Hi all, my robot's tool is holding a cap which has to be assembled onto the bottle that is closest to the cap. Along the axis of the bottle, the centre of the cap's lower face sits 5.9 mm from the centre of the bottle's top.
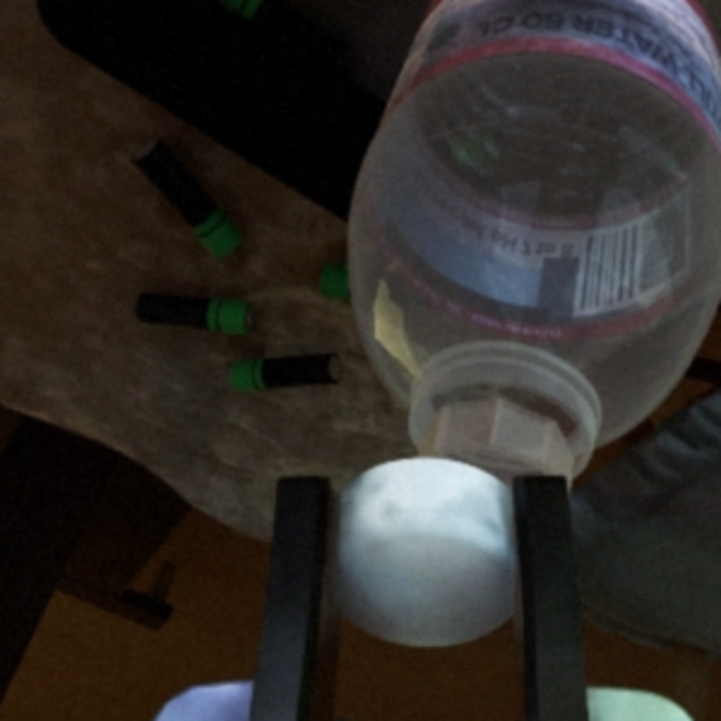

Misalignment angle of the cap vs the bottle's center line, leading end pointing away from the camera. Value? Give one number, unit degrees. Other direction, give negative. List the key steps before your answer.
If it were straight, the cap would be seen about 58° from end-on
It's seen about 49° from end-on
Its rear end leans 58 - 49 = 9° nearer to the camera, so its leading end points further from the camera
Answer: 9

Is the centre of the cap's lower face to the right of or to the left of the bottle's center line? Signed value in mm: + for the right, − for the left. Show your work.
Leading end at (426, 526), bottle at (489, 490)
Gap along the axis ≈ 5.9 mm
Pushed straight on, it lands at (434, 491)
Its miss has a component of 53.5 px to the left
Scale that way ≈ 7.25 px/mm
Offset = 53.5 / 7.25 = 7.4 mm
Answer: -7.4

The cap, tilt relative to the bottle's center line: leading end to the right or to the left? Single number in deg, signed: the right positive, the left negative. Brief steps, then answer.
Leading end at (426, 526)
10 mm back along its center line: (425, 586)
If it were straight, that would be at (411, 591)
The difference has a component of 12.3 px to the right
At about 7.78 px/mm, that's 12.3 / 7.78 = 1.6 mm
Its rear end leans asin(1.6 / 10) = 9° that way, so its leading end points to the left
Answer: -9

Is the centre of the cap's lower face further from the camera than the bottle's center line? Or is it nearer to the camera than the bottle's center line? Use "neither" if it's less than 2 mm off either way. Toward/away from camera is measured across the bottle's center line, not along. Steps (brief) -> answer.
Leading end at (426, 526), bottle at (489, 490)
Gap along the axis ≈ 5.9 mm
Pushed straight on, it lands at (434, 491)
Its miss has a component of 12.3 px further from the camera
Scale that way ≈ 4.09 px/mm
Offset = 12.3 / 4.09 = 3.0 mm
Answer: Further
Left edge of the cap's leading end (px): (328, 517)
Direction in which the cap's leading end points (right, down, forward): [0.04, -0.62, 0.78]
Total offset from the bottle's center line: 8.0 mm
